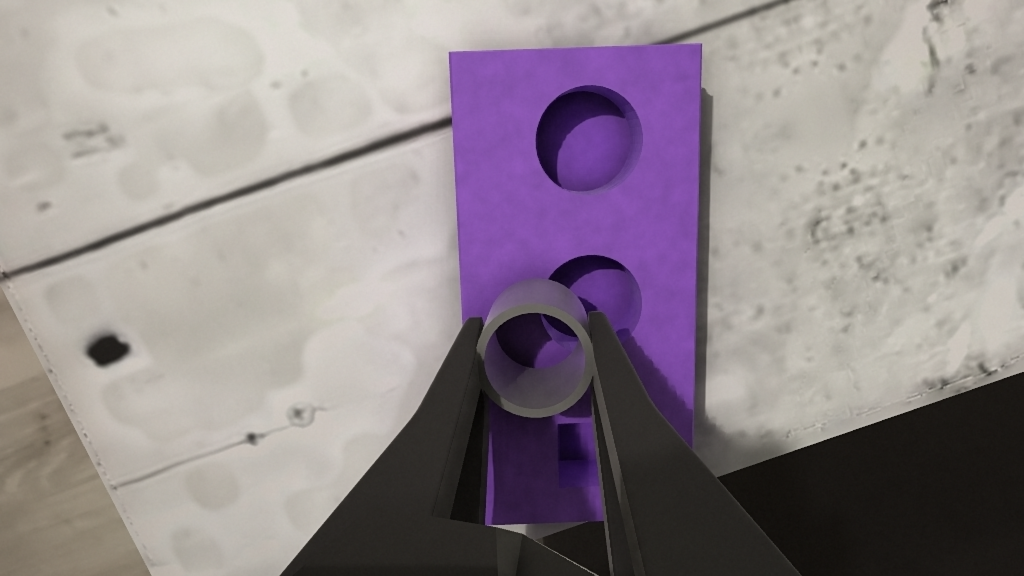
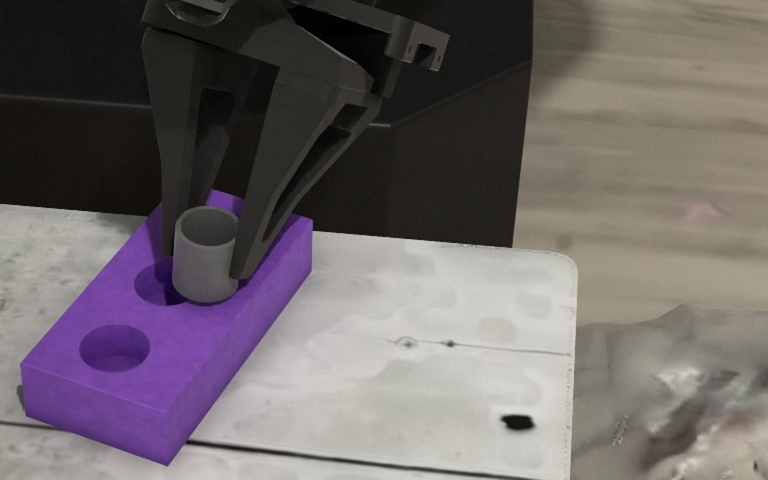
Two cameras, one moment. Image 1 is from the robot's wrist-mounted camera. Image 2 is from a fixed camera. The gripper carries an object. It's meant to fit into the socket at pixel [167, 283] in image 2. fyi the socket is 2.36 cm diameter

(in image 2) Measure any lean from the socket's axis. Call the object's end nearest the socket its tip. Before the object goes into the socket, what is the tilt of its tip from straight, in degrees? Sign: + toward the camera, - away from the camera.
-2°
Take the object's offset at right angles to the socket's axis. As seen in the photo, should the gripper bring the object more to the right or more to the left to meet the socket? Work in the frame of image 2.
It should bring it more to the left.
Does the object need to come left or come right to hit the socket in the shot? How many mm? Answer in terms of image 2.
Left, 13 mm
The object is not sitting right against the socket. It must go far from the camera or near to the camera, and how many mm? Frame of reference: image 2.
Far from the camera, by 3 mm.
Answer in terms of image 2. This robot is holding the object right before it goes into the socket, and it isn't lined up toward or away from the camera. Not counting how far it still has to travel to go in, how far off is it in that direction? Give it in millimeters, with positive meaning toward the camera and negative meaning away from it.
+3 mm
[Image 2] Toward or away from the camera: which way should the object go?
Away from the camera
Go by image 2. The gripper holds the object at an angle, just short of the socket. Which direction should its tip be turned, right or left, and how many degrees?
Right, 4 degrees
